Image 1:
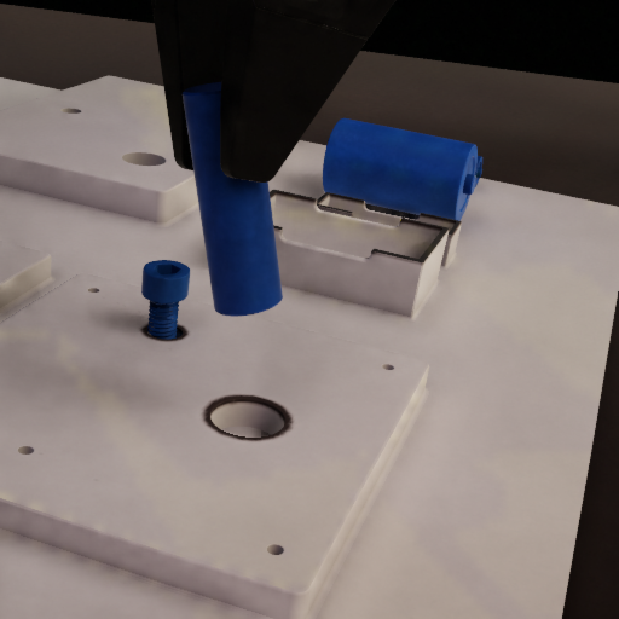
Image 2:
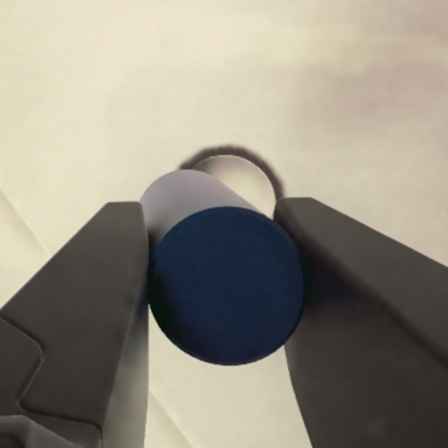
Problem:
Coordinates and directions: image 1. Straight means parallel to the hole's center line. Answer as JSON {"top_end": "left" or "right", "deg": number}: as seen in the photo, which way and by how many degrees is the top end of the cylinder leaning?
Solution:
{"top_end": "left", "deg": 13}

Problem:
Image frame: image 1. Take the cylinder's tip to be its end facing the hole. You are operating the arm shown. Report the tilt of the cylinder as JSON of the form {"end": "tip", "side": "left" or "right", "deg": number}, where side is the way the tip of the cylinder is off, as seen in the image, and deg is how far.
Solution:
{"end": "tip", "side": "right", "deg": 13}

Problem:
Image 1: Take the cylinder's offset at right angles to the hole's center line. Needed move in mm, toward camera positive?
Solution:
-5.4 mm

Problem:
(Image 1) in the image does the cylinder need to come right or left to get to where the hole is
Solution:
right

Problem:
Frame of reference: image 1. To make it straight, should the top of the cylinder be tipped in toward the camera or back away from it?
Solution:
It should be tipped 5 degrees in toward the camera.

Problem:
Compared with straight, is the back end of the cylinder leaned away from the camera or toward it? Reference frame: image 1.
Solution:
Away from the camera
